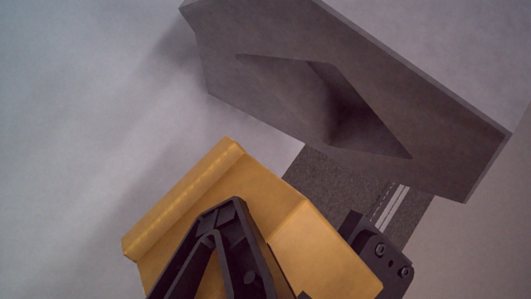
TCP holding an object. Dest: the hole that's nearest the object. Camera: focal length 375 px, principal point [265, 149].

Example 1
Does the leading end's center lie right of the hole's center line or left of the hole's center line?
Right
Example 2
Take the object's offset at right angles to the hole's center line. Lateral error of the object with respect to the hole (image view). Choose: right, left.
Right
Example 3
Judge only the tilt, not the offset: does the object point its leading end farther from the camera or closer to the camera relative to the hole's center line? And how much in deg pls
1 deg closer
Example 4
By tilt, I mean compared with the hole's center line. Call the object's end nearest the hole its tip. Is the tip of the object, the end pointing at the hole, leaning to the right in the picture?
Yes
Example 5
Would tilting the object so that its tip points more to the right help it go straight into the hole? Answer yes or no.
no
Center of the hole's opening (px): [324, 109]
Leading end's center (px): [306, 210]
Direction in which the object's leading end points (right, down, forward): [0.70, -0.71, 0.12]
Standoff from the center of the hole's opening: 31 mm
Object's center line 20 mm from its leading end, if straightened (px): [270, 268]
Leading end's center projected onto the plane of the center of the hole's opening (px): [356, 128]
